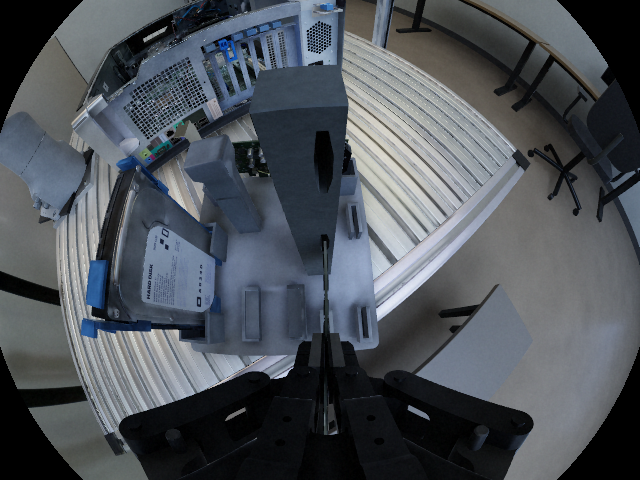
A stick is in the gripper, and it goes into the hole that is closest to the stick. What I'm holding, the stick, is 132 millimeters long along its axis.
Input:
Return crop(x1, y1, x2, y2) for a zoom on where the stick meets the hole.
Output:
crop(210, 190, 430, 410)
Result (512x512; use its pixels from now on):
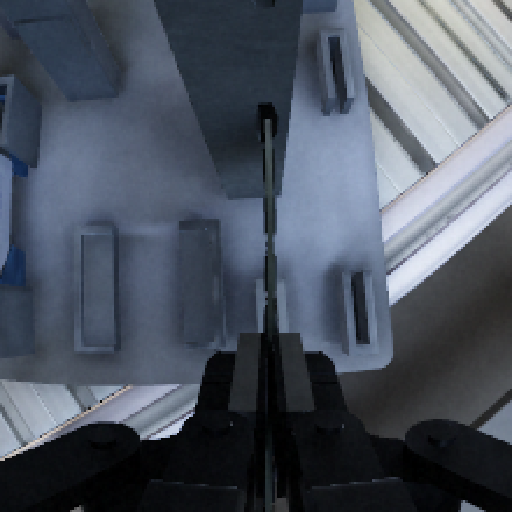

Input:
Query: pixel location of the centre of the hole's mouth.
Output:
(266, 125)

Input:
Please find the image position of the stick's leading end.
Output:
(267, 134)

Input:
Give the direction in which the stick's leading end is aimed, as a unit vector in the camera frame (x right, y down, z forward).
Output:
[0.00, -0.95, 0.30]

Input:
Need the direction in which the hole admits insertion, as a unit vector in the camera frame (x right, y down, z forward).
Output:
[-0.05, -0.94, 0.33]

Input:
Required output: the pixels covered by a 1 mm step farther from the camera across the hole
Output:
1.2

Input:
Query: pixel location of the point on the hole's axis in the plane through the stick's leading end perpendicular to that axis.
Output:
(267, 131)

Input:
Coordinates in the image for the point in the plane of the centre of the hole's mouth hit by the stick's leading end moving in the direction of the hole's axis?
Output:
(267, 128)

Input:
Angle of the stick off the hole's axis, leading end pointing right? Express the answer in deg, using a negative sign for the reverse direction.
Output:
3

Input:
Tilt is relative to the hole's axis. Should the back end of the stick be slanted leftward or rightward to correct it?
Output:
It should be slanted rightward.

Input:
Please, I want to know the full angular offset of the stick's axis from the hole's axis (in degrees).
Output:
4°
